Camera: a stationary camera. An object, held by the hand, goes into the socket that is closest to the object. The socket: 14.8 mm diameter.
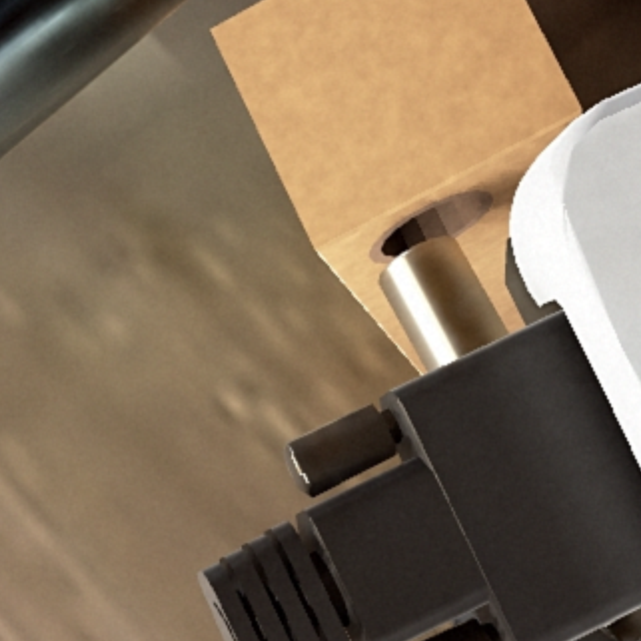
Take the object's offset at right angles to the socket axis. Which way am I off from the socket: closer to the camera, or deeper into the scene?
Closer to the camera.
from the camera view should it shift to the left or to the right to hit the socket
to the right
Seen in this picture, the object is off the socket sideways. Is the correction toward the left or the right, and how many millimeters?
Toward the right, 3.6 mm
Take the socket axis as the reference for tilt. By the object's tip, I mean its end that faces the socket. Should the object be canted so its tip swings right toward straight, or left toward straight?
Right
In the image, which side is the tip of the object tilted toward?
Left
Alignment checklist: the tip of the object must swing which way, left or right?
right
